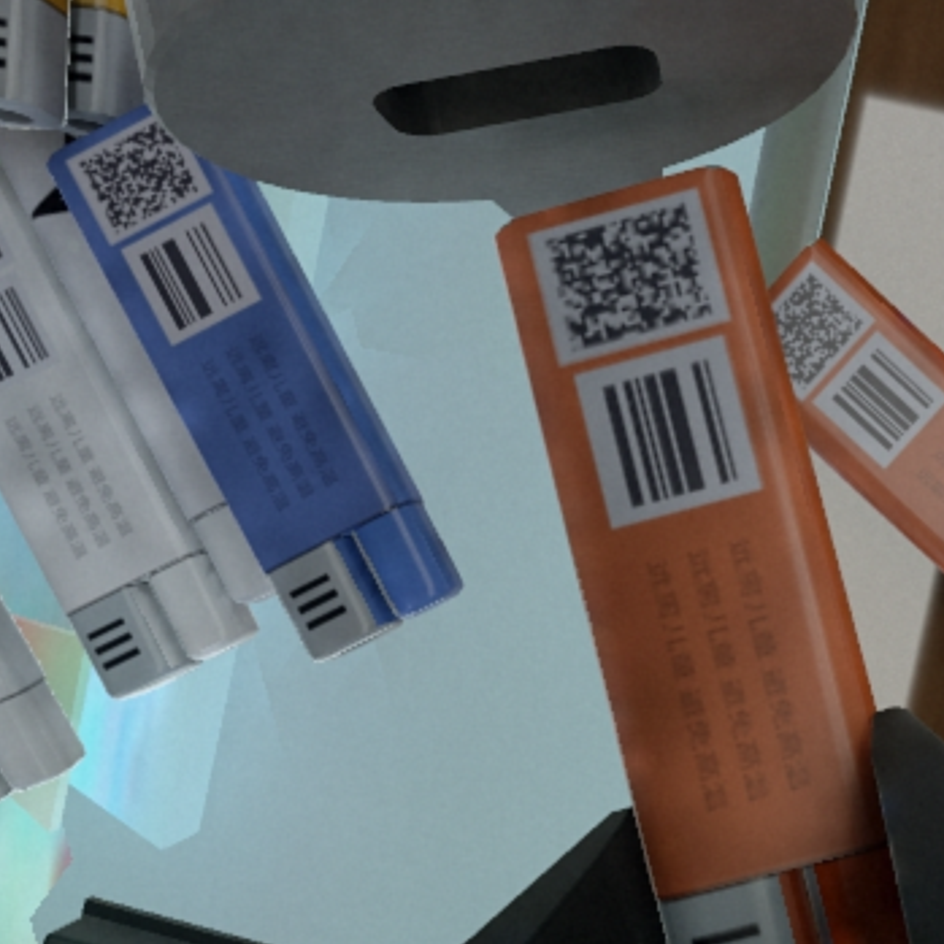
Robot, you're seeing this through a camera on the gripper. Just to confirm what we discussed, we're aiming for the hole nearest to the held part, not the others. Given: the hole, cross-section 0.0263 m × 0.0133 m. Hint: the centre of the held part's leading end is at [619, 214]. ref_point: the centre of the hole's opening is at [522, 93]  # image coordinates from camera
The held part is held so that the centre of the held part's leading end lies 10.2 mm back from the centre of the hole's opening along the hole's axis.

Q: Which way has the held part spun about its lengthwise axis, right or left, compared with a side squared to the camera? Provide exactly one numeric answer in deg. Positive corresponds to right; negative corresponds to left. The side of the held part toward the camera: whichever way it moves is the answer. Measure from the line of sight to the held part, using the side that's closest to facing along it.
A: -6
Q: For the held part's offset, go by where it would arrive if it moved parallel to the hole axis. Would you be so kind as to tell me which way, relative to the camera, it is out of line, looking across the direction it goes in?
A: Away from the camera
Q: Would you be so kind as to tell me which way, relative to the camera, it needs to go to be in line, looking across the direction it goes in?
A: Toward the camera
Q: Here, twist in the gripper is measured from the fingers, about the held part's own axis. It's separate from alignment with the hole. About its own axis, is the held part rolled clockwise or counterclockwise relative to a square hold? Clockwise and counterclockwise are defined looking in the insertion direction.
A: Clockwise
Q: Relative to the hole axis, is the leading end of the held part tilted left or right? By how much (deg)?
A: Left, 3 degrees
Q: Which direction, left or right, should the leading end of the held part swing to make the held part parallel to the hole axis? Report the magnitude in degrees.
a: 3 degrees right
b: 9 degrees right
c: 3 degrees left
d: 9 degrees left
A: a
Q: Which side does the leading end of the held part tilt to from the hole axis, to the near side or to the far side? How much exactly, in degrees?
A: Far side, 9 degrees
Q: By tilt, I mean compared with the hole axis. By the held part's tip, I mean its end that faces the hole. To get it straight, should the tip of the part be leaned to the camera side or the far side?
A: Lean it 9° to the camera side.
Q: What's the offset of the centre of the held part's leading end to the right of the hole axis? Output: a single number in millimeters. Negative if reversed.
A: 7.1
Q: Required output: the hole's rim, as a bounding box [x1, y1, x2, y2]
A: [359, 39, 667, 141]
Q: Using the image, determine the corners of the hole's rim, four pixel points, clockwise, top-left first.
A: [359, 92], [652, 39], [667, 93], [405, 141]
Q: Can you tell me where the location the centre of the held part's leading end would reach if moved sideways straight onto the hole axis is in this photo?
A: [542, 202]
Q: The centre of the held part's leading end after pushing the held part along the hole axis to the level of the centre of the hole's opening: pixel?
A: [600, 112]
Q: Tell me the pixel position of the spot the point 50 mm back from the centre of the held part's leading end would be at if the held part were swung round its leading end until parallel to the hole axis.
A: [710, 699]
